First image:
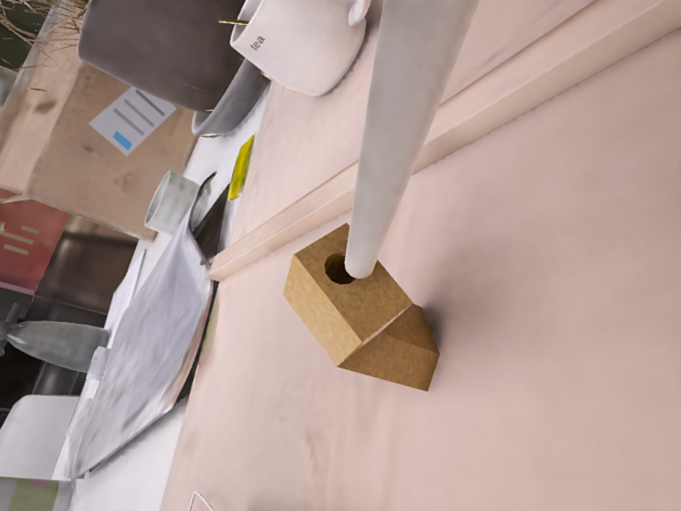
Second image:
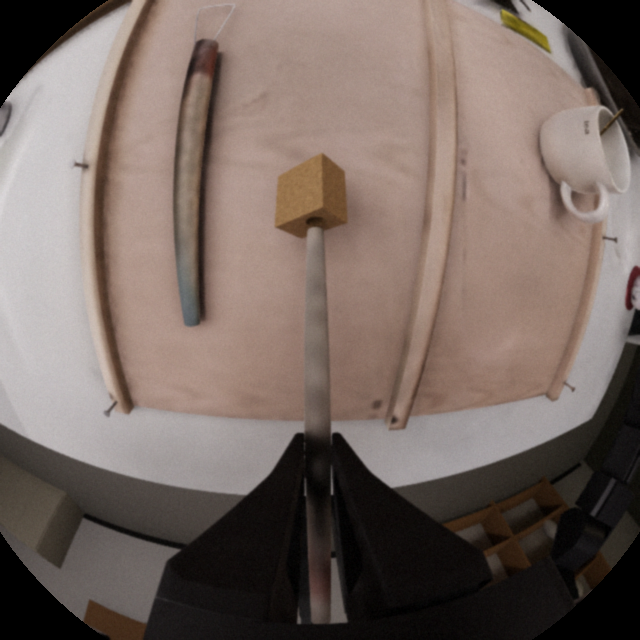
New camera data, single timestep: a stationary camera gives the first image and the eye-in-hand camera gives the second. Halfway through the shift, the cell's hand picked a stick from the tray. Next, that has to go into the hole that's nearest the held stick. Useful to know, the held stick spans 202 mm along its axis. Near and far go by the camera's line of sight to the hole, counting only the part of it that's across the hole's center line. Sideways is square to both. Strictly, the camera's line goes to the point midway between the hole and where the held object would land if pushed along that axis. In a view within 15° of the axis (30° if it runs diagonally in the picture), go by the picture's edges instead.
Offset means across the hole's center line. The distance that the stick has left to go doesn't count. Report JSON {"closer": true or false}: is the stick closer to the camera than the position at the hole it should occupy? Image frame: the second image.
{"closer": false}
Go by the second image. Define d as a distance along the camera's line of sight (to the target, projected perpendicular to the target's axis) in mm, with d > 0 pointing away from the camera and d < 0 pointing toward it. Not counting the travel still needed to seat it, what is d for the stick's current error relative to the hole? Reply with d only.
4.1
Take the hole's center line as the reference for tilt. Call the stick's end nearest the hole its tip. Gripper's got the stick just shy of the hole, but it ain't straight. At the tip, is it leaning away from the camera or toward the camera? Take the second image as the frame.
Away
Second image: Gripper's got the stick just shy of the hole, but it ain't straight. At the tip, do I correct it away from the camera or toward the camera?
Toward
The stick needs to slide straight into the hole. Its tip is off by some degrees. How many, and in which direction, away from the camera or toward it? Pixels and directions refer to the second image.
8 degrees, away from the camera.
